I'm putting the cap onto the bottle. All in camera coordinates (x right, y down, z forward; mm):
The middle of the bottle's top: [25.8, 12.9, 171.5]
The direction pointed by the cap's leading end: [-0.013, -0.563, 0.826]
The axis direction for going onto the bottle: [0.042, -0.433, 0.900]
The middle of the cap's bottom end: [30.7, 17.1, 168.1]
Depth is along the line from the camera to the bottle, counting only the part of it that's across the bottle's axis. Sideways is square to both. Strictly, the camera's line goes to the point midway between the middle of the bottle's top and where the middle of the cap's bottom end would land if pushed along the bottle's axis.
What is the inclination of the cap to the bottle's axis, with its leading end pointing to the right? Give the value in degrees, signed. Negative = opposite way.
-1
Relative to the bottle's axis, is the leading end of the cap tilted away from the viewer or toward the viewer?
Toward
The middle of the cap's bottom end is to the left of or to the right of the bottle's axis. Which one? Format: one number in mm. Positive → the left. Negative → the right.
-4.4
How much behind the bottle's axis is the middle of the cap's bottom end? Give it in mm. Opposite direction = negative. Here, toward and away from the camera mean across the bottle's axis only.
3.5
